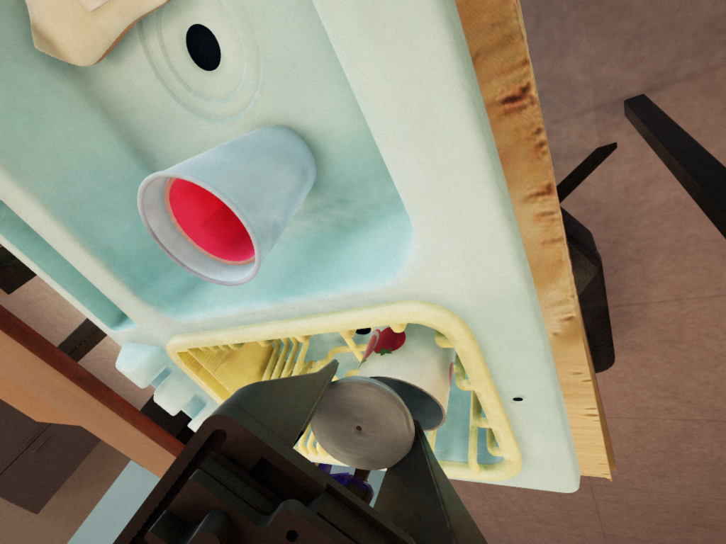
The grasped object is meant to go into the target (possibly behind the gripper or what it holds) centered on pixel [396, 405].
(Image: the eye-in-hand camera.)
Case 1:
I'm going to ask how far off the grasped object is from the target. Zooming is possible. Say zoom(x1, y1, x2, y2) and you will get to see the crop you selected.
zoom(230, 274, 500, 544)
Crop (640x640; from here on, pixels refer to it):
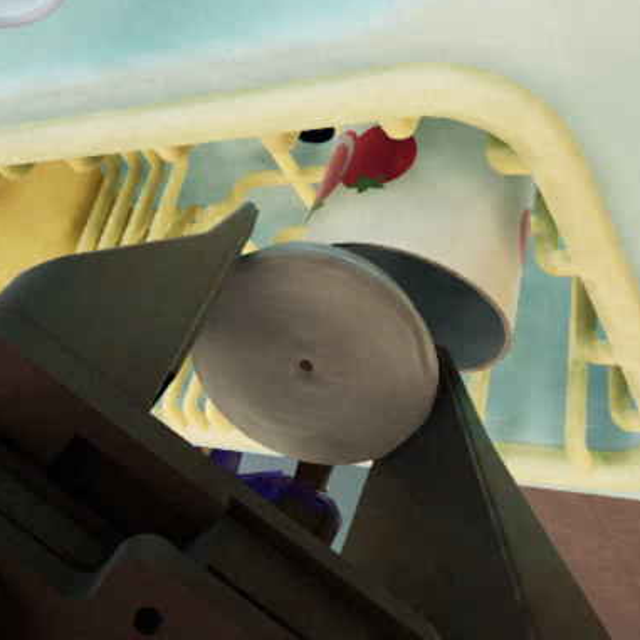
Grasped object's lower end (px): [316, 336]
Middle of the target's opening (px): [396, 311]
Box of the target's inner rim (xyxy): [294, 245, 505, 370]
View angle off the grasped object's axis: 42°
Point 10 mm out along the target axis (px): [384, 359]
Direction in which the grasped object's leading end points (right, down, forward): [0.23, -0.29, 0.93]
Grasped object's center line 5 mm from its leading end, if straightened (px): [308, 362]
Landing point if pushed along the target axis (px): [332, 287]
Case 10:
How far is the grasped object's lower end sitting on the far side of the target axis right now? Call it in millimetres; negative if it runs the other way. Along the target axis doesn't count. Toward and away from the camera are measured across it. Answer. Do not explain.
-0.9
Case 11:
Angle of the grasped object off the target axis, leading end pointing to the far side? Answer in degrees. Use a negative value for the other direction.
23
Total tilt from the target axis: 23°
